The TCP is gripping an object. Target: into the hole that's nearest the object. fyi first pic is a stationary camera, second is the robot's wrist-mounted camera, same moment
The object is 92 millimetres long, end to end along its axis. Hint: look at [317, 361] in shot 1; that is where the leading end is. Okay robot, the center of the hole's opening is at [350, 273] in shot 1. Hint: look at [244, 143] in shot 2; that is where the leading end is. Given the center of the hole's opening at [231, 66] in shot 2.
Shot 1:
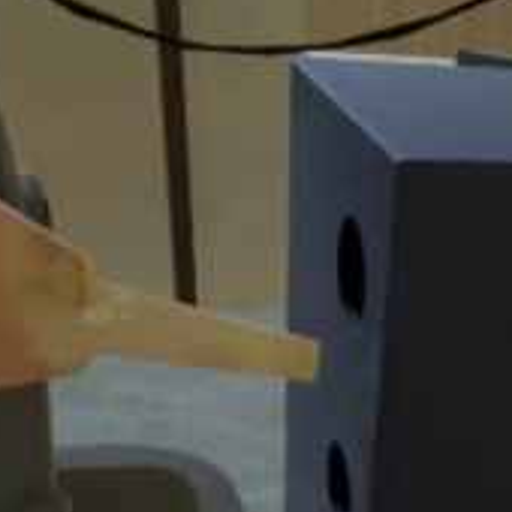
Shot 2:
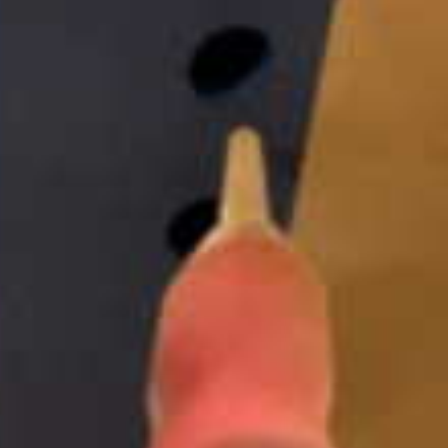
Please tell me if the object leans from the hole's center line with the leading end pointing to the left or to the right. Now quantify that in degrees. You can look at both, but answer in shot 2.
10 degrees right
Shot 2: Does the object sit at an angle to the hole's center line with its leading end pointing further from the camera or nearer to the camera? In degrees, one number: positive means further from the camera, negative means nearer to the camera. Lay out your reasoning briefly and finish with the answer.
If it were straight, the object would be seen about 45° from end-on
It's seen about 34° from end-on
Its rear end leans 45 - 34 = 11° nearer to the camera, so its leading end points further from the camera
=> +11
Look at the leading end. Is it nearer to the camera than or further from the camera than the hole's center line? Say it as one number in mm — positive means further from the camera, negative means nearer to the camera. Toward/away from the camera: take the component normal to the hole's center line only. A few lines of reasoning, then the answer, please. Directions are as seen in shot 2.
Shot 2: leading end at [244, 143], hole at [231, 66]
Shot 1: leading end at [317, 361], hole at [350, 273]
Let g be the gap along the axis, d the offset away from shot 2's camera, and s the offset to the right in shot 2
s ≈ -1.3 mm
In shot 2 it looks 7.4 mm out along the axis: 0.68 g + 0.73 d = 7.4
In shot 1 it looks 3.3 mm out along the axis: 0.96 g - 0.27 s = 3.3
Solving: g = 3.1 mm, d = 7.3 mm
=> +7.3
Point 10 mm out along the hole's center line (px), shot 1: [231, 277]
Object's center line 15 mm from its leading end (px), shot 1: [137, 331]
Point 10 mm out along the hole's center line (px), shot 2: [256, 135]
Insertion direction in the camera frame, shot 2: [-0.20, -0.78, 0.59]
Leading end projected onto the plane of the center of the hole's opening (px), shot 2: [237, 122]
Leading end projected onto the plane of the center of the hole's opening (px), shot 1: [350, 358]
